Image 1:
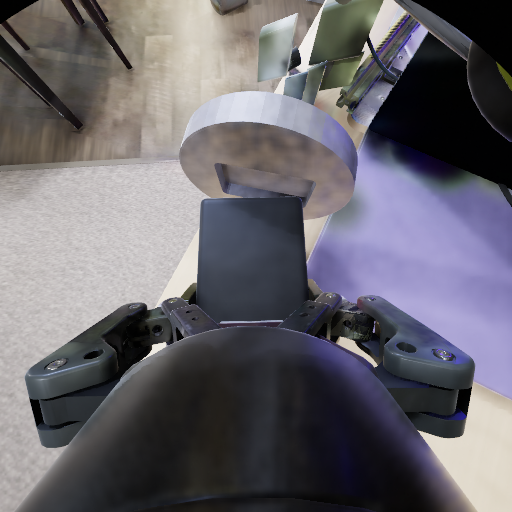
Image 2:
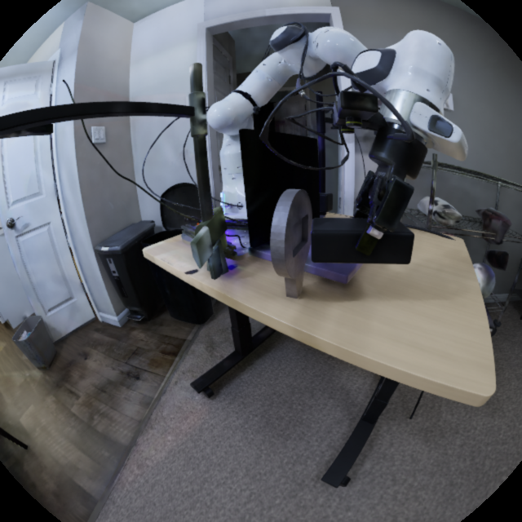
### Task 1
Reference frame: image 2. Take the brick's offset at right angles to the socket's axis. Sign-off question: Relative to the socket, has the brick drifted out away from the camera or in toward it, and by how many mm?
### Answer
In toward the camera, 5.0 mm
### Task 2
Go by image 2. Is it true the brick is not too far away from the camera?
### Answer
Yes
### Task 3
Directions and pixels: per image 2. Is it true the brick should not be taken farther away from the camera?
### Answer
No
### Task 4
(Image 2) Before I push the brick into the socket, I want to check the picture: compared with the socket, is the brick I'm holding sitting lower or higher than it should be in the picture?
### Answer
lower
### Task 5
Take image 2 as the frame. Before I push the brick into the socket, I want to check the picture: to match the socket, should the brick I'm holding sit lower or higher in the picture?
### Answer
higher
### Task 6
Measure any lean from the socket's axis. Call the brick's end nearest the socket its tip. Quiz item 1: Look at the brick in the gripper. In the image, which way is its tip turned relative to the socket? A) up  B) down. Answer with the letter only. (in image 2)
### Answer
B
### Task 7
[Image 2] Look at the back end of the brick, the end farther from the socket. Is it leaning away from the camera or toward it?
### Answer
Away
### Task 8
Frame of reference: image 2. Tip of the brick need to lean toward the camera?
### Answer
No
